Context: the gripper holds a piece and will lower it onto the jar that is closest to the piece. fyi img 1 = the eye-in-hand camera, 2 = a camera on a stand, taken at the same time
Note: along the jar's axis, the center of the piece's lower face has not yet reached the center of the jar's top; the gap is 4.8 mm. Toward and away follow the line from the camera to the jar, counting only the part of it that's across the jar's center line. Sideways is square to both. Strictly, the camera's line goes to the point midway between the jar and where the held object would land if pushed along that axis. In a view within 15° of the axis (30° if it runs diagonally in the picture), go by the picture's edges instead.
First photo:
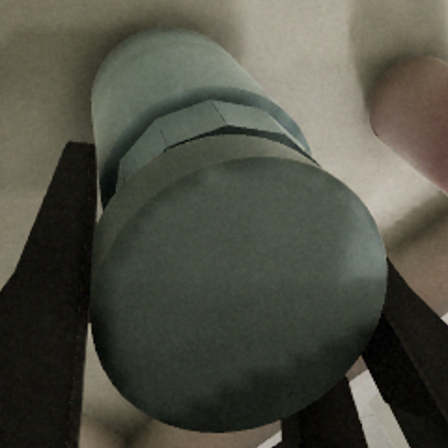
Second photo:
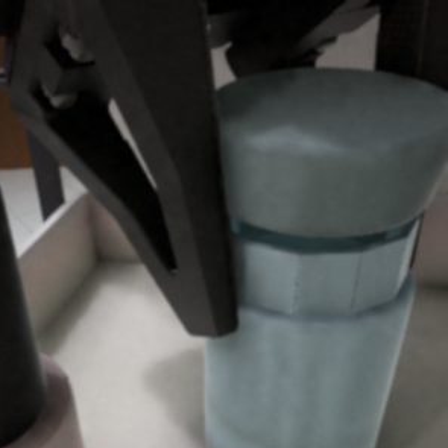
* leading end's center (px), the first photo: [226, 262]
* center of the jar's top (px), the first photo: [231, 229]
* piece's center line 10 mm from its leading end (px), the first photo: [243, 290]
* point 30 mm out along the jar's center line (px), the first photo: [289, 349]
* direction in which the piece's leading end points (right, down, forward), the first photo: [-0.36, -0.35, 0.86]
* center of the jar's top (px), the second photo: [308, 211]
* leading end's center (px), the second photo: [304, 181]
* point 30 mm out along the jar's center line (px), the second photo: [327, 44]
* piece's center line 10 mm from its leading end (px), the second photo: [315, 133]
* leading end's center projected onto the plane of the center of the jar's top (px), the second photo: [302, 204]
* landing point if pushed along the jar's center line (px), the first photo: [219, 246]
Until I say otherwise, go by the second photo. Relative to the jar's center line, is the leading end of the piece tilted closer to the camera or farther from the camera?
farther
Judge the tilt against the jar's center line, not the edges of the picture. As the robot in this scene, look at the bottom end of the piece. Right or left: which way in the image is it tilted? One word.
left
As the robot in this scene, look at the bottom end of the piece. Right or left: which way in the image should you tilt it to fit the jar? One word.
right
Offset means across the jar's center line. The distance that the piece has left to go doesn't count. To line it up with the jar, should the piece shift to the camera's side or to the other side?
the camera's side
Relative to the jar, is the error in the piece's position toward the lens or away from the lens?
Away from the lens
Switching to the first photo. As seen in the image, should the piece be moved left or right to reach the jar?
Right
